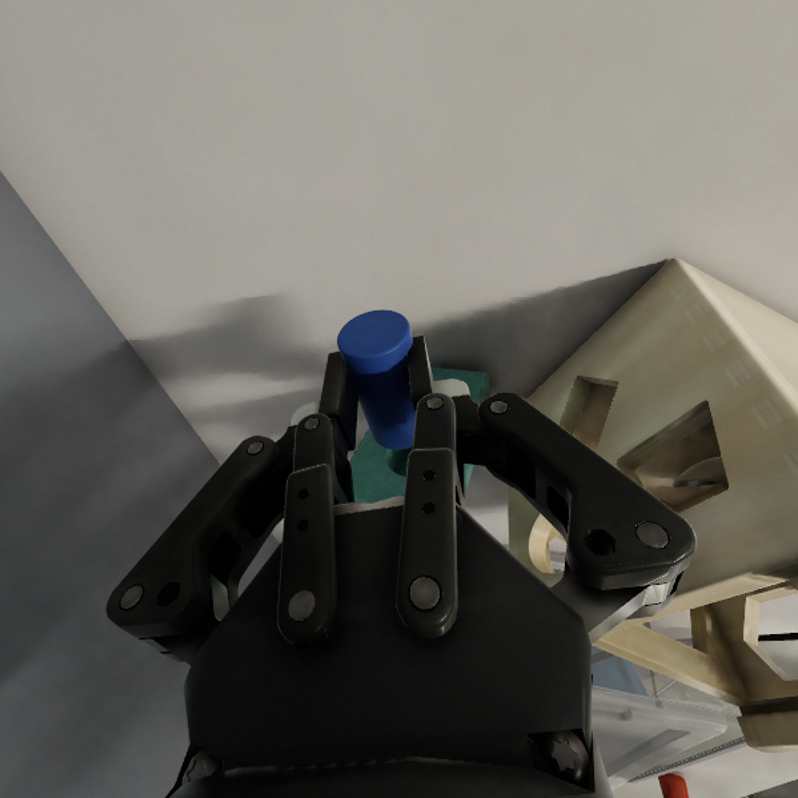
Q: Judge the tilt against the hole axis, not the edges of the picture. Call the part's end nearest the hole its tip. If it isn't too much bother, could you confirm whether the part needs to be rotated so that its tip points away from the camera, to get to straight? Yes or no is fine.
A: No
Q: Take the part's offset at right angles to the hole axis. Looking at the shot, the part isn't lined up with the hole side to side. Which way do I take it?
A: Right
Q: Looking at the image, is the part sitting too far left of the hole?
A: Yes
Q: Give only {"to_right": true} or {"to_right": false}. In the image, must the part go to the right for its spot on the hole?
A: {"to_right": true}
